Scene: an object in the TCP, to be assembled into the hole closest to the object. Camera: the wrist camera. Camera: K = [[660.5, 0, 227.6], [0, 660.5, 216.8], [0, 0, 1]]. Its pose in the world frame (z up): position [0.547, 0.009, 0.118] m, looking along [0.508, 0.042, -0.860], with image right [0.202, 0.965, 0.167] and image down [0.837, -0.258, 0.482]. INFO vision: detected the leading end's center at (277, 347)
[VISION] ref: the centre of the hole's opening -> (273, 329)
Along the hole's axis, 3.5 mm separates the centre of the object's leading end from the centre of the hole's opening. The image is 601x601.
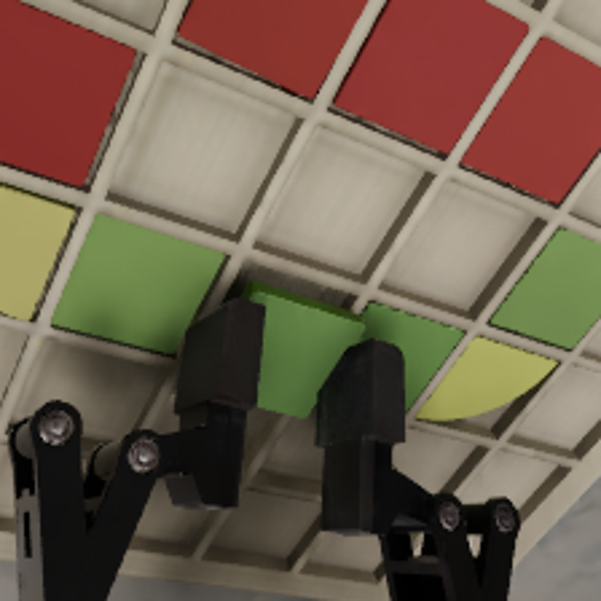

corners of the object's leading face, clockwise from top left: (249, 279), (361, 314), (301, 407), (193, 380)
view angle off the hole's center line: 41.0°
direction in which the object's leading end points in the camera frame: [-0.17, -0.47, 0.87]
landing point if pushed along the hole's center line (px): (273, 336)
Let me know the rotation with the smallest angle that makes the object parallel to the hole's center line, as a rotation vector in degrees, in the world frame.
[1, 1, 0]
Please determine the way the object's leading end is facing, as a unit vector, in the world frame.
[0.01, -0.01, -1.00]
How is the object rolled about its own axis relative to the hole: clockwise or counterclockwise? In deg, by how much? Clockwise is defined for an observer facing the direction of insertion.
clockwise, 0.5°
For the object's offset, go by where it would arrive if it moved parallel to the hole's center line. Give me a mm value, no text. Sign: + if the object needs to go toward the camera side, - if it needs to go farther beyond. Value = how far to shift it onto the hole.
1.7
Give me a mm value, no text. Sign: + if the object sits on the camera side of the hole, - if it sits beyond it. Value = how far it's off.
-1.7
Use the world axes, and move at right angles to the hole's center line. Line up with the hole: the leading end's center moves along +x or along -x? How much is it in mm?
-x, 1.7 mm
